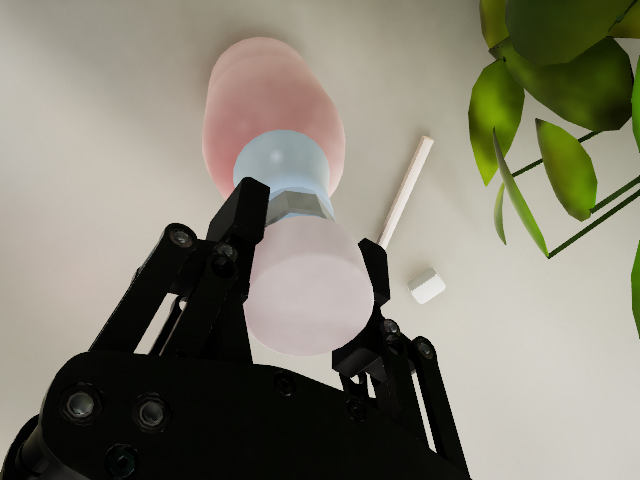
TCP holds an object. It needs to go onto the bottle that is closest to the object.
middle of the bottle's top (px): [298, 246]
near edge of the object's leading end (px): [289, 217]
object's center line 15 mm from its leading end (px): [308, 306]
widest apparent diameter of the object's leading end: 122 px
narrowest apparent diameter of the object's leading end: 100 px
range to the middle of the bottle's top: 16.1 cm
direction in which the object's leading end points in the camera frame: [-0.12, -0.52, 0.85]
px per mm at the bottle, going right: 3.5
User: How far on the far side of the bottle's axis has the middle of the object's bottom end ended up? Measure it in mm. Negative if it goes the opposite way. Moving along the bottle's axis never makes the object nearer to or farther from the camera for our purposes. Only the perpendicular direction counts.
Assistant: -5.2
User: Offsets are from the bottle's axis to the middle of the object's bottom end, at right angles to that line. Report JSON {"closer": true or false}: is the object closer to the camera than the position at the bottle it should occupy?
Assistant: {"closer": true}
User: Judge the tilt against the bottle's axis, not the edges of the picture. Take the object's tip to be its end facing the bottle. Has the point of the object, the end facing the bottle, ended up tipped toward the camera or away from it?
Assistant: Toward the camera
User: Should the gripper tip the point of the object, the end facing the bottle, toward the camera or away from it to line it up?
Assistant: Away from it
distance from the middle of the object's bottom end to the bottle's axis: 5.2 mm
